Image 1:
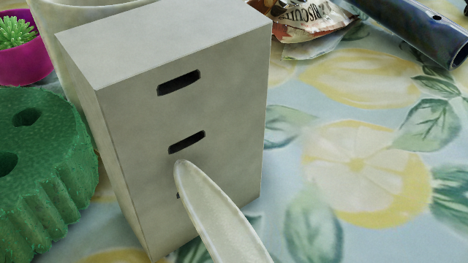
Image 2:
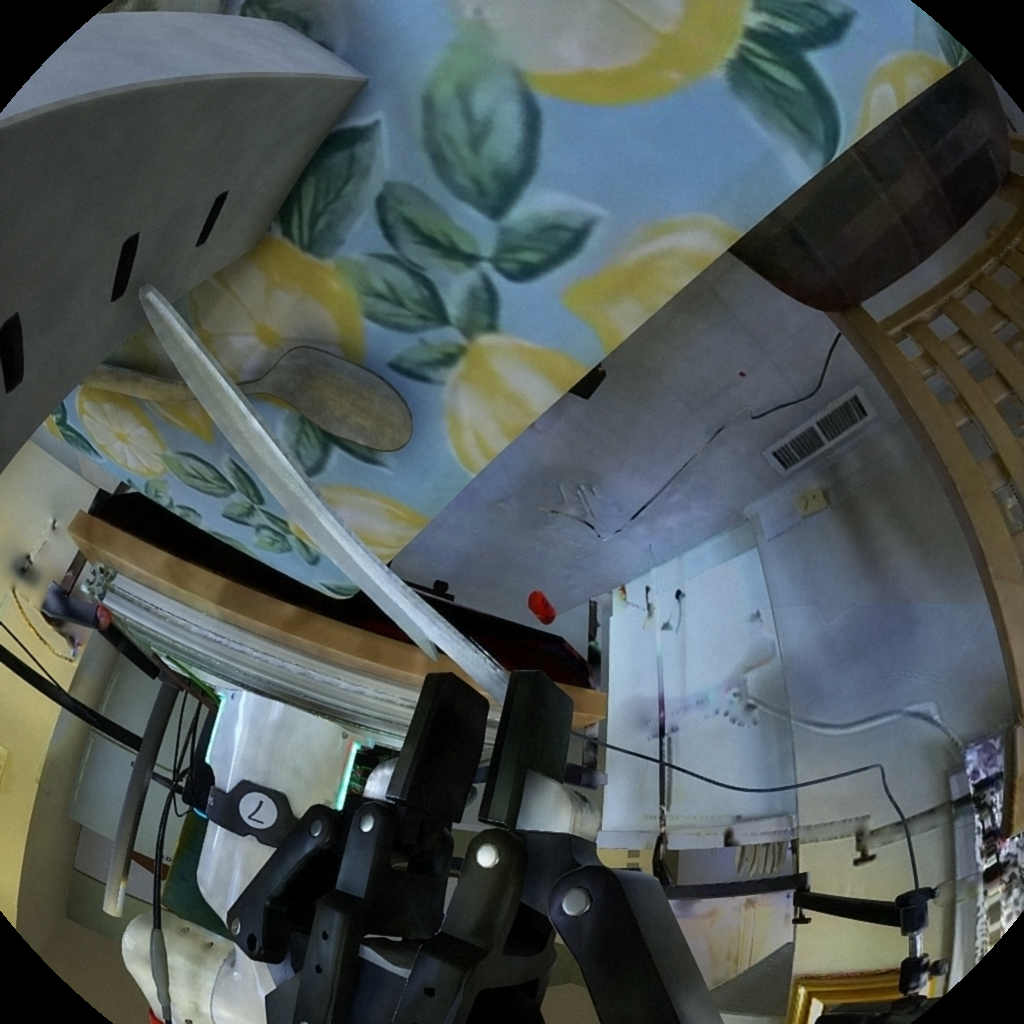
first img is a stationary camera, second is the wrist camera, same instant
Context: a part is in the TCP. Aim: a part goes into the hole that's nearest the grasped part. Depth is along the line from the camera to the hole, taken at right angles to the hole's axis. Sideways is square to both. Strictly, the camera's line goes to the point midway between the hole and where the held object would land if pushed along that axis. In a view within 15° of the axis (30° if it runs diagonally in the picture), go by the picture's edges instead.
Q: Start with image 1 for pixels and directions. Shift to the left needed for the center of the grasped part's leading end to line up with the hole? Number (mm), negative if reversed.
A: -6.9

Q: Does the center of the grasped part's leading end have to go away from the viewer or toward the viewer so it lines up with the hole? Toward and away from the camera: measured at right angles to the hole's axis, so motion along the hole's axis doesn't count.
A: toward

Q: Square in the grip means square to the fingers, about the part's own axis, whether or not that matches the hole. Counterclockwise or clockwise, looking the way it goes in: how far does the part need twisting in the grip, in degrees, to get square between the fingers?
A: clockwise, 9 degrees

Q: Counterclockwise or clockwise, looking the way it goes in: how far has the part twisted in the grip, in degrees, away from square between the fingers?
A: counterclockwise, 9 degrees

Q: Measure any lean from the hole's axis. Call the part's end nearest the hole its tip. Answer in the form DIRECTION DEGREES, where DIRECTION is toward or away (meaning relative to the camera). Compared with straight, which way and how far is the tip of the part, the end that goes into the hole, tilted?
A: away 14

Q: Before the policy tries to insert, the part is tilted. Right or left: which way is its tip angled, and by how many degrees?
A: Right, 4 degrees

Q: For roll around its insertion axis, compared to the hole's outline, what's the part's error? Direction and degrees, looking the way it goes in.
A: Counterclockwise 8°

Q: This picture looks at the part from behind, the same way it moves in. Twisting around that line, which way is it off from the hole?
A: Counterclockwise.
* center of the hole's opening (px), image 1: [187, 142]
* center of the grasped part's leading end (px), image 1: [178, 160]
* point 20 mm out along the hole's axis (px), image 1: [216, 176]
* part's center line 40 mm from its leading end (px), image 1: [223, 232]
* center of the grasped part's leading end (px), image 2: [141, 287]
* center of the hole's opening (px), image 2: [124, 268]
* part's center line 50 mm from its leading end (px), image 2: [281, 469]
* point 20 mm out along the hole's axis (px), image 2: [193, 321]
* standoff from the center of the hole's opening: 2.6 mm
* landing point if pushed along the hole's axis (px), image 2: [133, 281]
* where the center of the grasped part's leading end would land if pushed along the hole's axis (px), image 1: [174, 156]
